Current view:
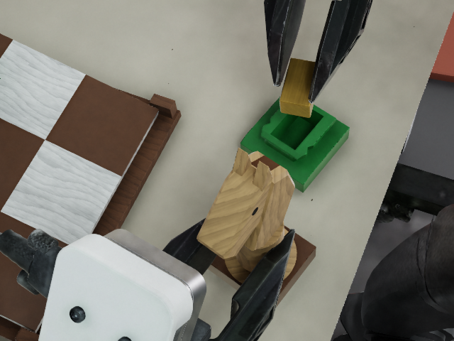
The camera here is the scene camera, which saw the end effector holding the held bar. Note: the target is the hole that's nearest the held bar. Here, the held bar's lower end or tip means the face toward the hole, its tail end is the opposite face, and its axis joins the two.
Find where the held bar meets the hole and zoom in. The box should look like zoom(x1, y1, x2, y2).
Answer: zoom(240, 40, 370, 170)
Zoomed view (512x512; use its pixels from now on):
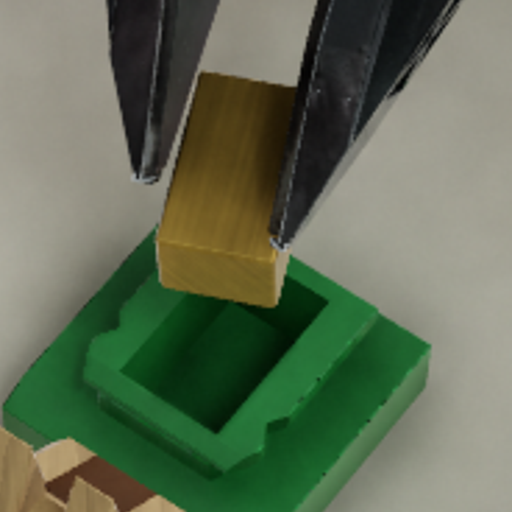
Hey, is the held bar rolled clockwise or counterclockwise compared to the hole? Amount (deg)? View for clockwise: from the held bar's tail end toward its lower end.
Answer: Counterclockwise, 23 degrees
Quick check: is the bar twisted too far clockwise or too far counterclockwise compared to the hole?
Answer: counterclockwise
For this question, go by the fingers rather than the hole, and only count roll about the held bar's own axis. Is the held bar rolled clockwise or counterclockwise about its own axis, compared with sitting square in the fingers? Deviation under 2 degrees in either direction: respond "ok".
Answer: Counterclockwise
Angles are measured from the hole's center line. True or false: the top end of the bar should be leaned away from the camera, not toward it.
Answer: True
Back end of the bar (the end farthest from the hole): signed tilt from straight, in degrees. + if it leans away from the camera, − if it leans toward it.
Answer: -7°
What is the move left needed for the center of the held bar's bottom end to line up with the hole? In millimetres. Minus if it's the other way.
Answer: 2
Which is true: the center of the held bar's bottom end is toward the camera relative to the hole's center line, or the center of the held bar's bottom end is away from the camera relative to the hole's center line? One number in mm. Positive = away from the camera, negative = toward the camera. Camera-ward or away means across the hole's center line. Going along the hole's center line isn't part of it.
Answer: 0
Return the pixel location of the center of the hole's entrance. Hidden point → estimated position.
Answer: [224, 336]
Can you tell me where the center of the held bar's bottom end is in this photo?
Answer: [239, 213]
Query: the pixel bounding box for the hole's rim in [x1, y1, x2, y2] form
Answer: [117, 240, 331, 436]
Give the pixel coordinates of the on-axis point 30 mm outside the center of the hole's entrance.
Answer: [227, 220]
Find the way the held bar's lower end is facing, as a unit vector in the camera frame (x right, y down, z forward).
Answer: [0.12, 0.35, 0.93]
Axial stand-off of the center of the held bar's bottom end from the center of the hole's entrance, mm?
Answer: 32 mm
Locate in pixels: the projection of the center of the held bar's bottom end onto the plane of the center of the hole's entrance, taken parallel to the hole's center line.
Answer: [235, 339]
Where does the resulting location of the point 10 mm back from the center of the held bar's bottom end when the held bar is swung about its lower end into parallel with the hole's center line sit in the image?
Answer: [240, 170]
